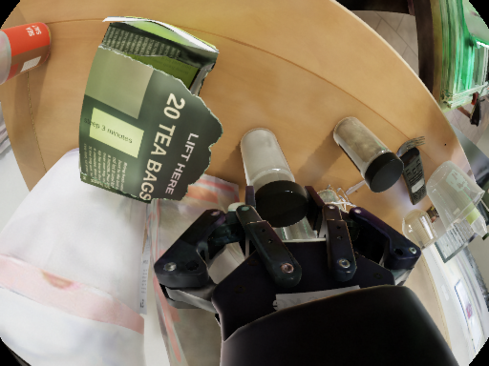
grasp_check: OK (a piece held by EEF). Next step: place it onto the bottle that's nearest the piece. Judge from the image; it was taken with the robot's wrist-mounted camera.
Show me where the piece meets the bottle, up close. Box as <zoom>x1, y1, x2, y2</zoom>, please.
<zoom>210, 150, 320, 260</zoom>
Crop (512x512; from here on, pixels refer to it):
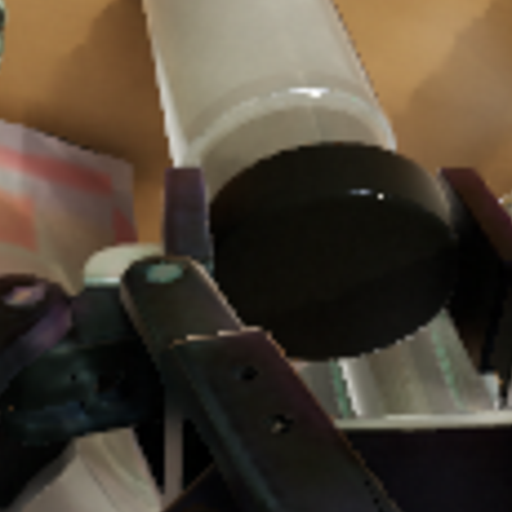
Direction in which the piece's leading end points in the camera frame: [0.03, -0.67, 0.75]
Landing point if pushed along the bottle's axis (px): [306, 174]
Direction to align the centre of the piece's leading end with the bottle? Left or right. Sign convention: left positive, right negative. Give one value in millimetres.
+3.2
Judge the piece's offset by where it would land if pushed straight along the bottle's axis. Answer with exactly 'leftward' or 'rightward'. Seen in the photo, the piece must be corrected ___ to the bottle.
leftward
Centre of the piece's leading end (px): [325, 235]
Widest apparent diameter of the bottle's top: 222 px
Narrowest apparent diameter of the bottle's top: 150 px
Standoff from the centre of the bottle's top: 15.7 mm
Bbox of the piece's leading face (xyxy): [199, 140, 449, 313]
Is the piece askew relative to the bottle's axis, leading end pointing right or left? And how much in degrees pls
Right, 7 degrees
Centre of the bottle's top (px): [290, 180]
